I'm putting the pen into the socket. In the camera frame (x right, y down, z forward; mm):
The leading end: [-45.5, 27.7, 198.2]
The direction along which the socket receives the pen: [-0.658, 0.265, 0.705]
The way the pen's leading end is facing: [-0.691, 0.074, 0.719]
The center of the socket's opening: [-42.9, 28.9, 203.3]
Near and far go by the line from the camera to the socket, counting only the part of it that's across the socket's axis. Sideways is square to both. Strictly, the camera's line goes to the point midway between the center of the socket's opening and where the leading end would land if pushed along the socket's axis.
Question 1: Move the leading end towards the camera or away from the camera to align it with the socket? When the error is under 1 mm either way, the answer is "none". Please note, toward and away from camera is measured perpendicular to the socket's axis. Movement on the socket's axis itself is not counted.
away
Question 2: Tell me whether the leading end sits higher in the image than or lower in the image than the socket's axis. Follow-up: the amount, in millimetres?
2 mm higher
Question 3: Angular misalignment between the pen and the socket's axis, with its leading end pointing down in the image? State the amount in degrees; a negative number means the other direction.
-11
